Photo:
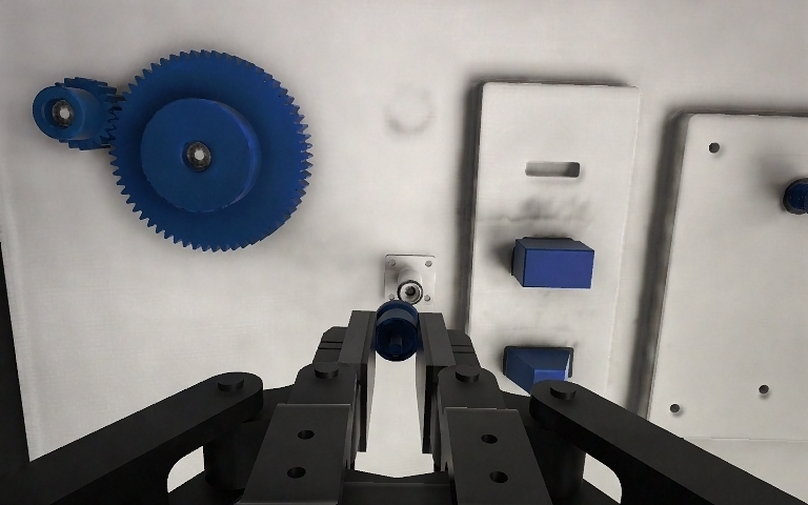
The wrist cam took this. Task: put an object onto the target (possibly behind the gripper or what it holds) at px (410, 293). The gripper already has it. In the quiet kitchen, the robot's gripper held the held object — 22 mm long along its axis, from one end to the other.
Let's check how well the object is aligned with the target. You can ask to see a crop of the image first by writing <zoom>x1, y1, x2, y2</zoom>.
<zoom>340, 260, 450, 370</zoom>
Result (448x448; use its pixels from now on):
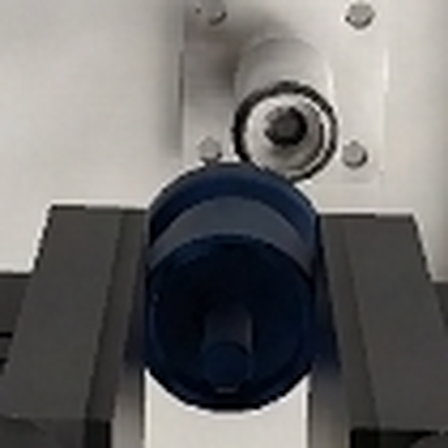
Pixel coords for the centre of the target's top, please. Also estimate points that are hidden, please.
(285, 134)
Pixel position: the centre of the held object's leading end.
(231, 250)
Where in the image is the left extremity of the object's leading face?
(136, 250)
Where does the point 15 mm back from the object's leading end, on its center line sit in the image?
(228, 327)
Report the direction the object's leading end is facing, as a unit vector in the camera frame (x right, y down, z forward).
[0.00, -0.23, 0.97]
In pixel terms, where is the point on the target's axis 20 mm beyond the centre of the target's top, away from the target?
(288, 218)
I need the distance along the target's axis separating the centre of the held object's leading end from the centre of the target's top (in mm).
8
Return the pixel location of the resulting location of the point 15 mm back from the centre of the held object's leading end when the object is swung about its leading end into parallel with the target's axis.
(228, 325)
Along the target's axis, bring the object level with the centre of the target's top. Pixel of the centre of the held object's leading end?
(233, 215)
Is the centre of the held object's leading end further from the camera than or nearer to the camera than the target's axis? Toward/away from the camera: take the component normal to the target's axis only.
further
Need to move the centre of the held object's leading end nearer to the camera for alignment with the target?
yes
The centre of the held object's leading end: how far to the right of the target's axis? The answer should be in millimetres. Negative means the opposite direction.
-4
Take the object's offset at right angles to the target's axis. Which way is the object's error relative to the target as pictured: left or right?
Left
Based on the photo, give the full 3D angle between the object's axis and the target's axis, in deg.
1
